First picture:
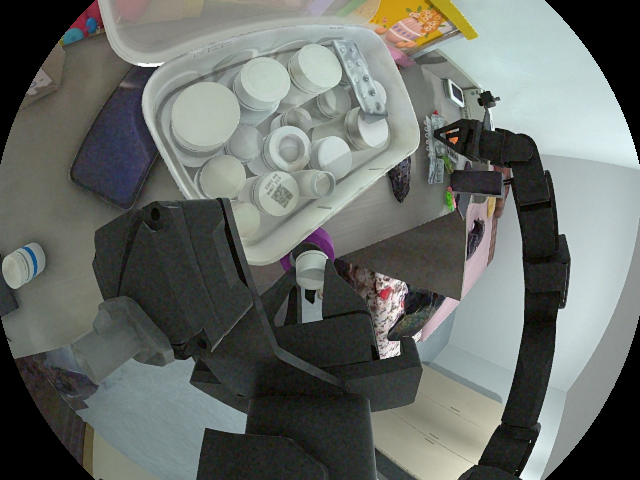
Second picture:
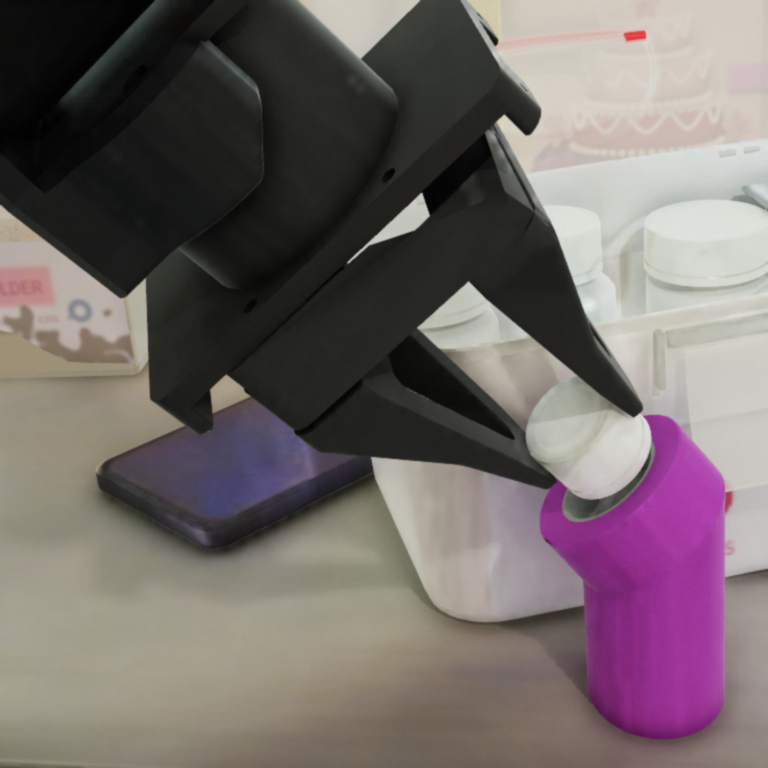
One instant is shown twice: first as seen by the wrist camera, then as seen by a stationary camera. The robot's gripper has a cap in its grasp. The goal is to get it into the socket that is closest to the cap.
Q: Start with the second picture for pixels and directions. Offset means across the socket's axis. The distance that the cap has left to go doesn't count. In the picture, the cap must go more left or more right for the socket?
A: More left
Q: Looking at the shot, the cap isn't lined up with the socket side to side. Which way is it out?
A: Right
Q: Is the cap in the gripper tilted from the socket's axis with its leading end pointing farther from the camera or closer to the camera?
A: farther
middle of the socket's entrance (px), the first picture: (306, 258)
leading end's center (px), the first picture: (312, 262)
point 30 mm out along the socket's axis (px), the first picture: (305, 278)
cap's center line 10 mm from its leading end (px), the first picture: (313, 271)
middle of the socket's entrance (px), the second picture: (607, 478)
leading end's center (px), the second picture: (606, 453)
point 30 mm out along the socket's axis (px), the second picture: (534, 398)
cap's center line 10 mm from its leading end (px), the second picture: (584, 434)
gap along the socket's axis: 6.5 mm
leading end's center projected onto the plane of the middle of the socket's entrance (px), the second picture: (622, 470)
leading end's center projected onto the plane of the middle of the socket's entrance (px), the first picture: (312, 258)
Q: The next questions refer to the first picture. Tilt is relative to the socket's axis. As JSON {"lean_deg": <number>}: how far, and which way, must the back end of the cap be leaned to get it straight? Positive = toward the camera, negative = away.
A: {"lean_deg": 17}
